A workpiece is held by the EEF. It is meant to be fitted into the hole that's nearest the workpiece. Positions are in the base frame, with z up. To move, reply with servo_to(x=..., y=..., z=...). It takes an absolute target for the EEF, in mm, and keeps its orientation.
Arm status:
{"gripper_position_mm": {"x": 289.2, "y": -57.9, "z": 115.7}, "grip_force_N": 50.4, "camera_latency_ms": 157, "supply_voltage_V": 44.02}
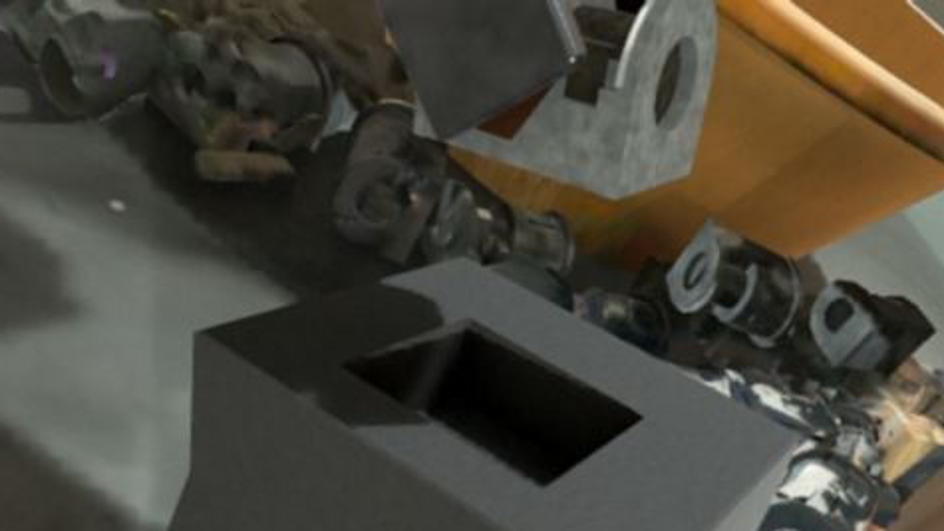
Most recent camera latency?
157 ms
